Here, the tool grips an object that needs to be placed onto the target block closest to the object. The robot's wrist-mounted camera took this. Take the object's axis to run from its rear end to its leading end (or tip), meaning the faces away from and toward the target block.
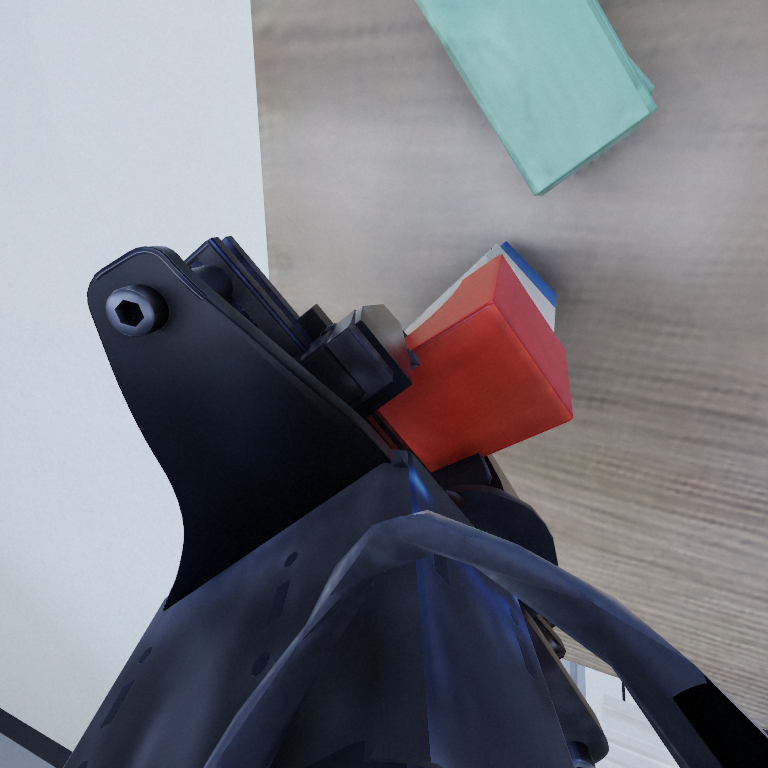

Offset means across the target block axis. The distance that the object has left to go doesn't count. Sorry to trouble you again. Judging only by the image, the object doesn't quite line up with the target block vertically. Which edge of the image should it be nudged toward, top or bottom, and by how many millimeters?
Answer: Bottom, 6.1 mm
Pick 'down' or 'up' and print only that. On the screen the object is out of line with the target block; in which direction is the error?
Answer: up
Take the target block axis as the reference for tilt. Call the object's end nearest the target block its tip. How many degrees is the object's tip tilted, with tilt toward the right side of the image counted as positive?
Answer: -5°
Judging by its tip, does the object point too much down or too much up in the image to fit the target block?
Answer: up
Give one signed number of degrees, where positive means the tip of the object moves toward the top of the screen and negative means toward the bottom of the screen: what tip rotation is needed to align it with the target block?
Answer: -9
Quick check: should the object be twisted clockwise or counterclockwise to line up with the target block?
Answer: counterclockwise
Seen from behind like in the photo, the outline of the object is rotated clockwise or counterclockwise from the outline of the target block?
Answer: clockwise
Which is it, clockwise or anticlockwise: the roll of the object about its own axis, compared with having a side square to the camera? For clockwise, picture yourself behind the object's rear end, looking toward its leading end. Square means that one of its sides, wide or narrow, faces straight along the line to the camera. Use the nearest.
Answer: clockwise
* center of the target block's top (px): [441, 359]
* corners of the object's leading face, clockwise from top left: [324, 372], [501, 252], [568, 349], [386, 441]
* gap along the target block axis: 18.4 mm
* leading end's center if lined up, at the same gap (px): [425, 381]
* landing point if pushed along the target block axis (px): [450, 342]
